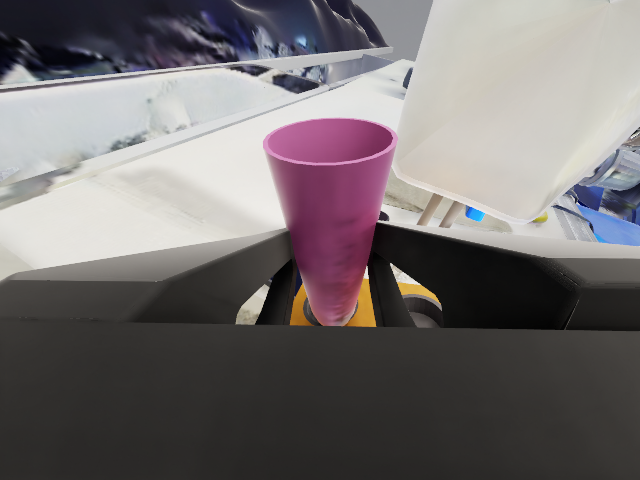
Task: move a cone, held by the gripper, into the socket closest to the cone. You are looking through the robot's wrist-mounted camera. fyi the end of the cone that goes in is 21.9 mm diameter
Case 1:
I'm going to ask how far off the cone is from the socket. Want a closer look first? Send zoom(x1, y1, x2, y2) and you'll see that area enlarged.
zoom(210, 130, 510, 430)
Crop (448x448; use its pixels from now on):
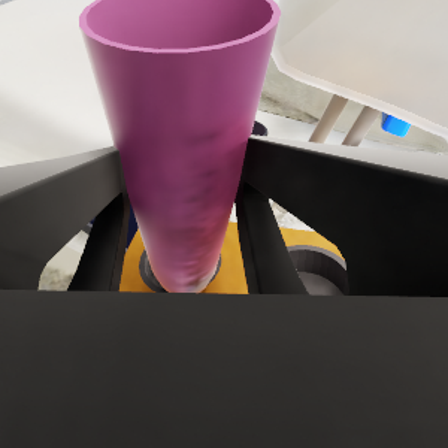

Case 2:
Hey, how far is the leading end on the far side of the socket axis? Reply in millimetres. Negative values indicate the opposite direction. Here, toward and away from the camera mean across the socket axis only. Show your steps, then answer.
Leading end at (184, 273), socket at (179, 259)
Gap along the axis ≈ 3.9 mm
Pushed straight in, it lands at (185, 280)
Its miss has a component of 21.4 px to the near side
Scale that way ≈ 2.34 px/mm
Offset = 21.4 / 2.34 = 9.1 mm
So: -9.1

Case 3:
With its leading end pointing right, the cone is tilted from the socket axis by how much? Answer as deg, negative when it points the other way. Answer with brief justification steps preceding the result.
Leading end at (184, 273)
50 mm back along its center line: (182, 155)
If it were straight, that would be at (154, 148)
The difference has a component of 25.3 px right
At about 4.03 px/mm, that's 25.3 / 4.03 = 6.3 mm
Its tail end leans asin(6.3 / 50) = 7° that way, so its leading end points left
So: -7

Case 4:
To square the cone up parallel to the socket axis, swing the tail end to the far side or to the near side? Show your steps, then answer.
If it were straight, the cone would be seen about 39° from end-on
It's seen about 33° from end-on
Its tail end leans 39 - 33 = 6° to the near side, so its leading end points to the far side
So: Far side

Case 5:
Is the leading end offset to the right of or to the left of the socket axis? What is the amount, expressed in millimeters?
0.4 mm right
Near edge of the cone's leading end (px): (189, 297)
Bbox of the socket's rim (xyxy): [144, 233, 215, 290]
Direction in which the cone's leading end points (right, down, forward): [0.04, 0.76, 0.65]
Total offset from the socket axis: 9.2 mm
